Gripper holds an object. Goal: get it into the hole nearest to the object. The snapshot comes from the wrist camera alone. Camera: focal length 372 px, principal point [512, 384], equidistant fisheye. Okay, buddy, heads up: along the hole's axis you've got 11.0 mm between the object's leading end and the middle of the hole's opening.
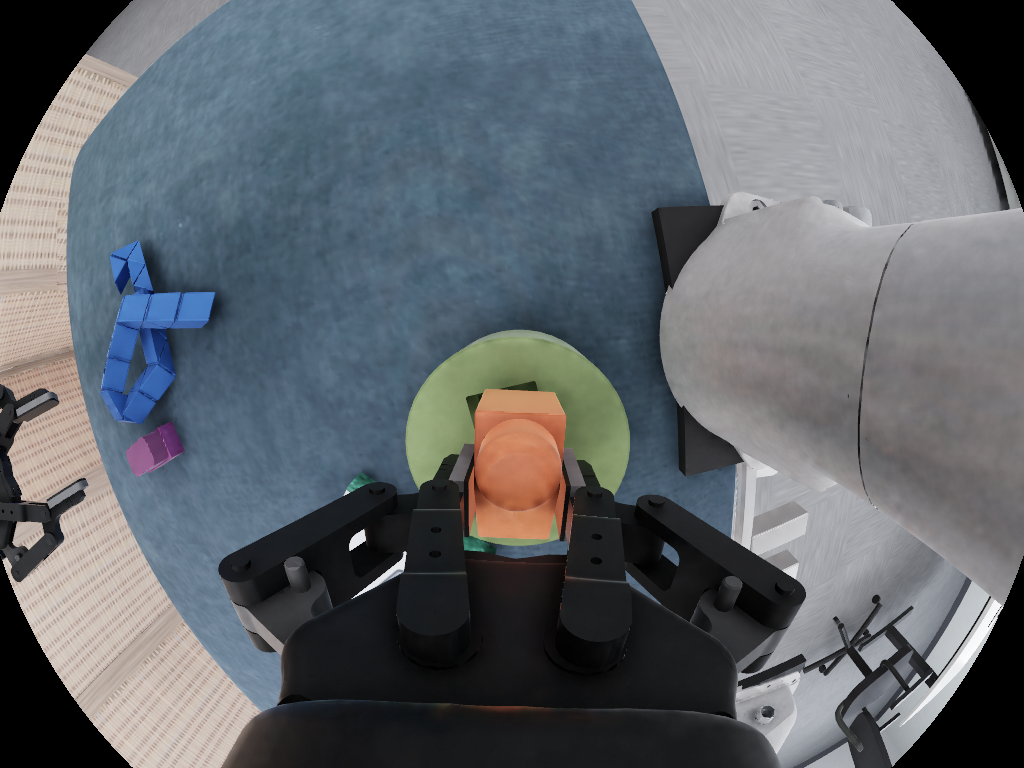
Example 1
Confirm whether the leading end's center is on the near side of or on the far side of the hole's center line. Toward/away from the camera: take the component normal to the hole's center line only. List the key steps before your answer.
Leading end at [517, 458], hole at [516, 453]
Gap along the axis ≈ 11.0 mm
Pushed straight in, it lands at [518, 449]
Its miss has a component of 3.8 px to the near side
Scale that way ≈ 1.9 px/mm
Offset = 3.8 / 1.9 = 2.0 mm
=> Near side
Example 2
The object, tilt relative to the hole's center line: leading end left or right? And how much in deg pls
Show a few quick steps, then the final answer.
Leading end at [517, 458]
50 mm back along its center line: [514, 514]
If it were straight, that would be at [513, 516]
The difference has a component of 0.8 px right
At about 3.02 px/mm, that's 0.8 / 3.02 = 0.3 mm
Its back end leans asin(0.3 / 50) = 0° that way
=> 0°
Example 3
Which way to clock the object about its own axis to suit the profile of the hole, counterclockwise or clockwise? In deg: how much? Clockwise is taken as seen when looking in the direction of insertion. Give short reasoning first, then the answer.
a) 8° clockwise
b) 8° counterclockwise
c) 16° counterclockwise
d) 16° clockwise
Across its leading end, its midline runs from [483, 456] to [551, 459]
Matched to the hole, that would run from [484, 465] to [550, 450]
So it's rolled about 16° clockwise
=> c
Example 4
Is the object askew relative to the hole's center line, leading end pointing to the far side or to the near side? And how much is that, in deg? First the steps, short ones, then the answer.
If it were straight, the object would be seen about 23° from end-on
It's seen about 22° from end-on
Its back end leans 23 - 22 = 1° to the near side, so its leading end points to the far side
=> 1° to the far side
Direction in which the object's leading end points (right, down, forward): [0.03, -0.19, 0.98]
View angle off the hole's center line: 22°
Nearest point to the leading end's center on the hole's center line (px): [516, 462]
